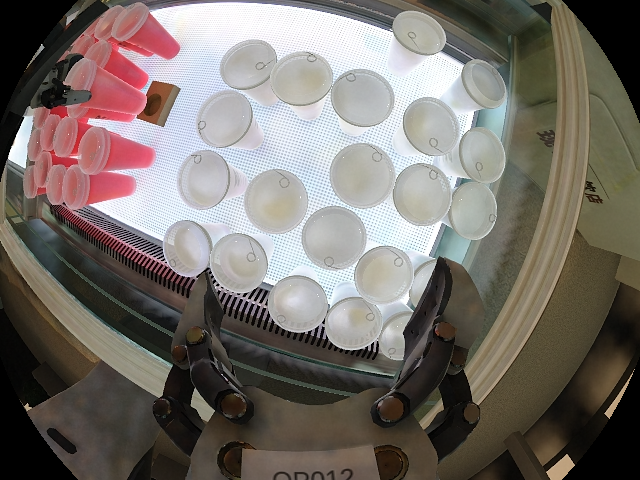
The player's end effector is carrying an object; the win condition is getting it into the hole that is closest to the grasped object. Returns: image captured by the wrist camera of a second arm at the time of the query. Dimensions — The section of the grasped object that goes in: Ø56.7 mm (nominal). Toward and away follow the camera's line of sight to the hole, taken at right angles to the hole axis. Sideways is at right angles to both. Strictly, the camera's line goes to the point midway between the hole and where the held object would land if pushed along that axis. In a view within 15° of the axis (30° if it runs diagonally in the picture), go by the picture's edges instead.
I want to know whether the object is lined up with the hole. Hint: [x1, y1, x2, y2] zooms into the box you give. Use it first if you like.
[60, 50, 170, 160]
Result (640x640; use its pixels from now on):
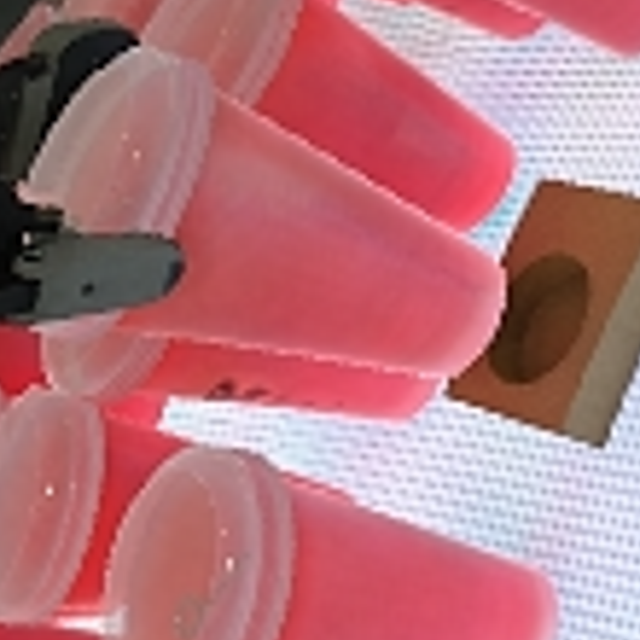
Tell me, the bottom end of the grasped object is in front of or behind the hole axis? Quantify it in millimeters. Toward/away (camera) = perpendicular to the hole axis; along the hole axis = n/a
Hard to tell from this view: somewhere between 5.0 mm in front and 11.0 mm behind. A closer look or another angle would help.
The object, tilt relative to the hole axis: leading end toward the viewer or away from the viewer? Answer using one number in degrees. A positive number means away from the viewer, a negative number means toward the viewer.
-1
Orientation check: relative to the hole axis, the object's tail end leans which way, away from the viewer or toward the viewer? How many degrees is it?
away, 1°
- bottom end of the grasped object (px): (462, 315)
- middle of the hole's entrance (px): (536, 318)
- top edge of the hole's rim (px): (570, 253)
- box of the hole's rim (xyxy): [486, 252, 590, 386]
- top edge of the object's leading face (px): (491, 255)
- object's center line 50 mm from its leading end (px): (376, 284)
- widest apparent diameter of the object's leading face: 134 px
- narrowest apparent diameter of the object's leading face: 73 px
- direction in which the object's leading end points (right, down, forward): [0.04, -0.20, 0.98]
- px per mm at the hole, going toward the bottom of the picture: 2.5
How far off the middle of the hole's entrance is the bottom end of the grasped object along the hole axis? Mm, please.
Hard to tell from this far: probably 0 to 63 mm. A closer look would settle it.
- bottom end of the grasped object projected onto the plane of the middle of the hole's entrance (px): (517, 337)
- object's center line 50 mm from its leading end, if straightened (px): (378, 284)
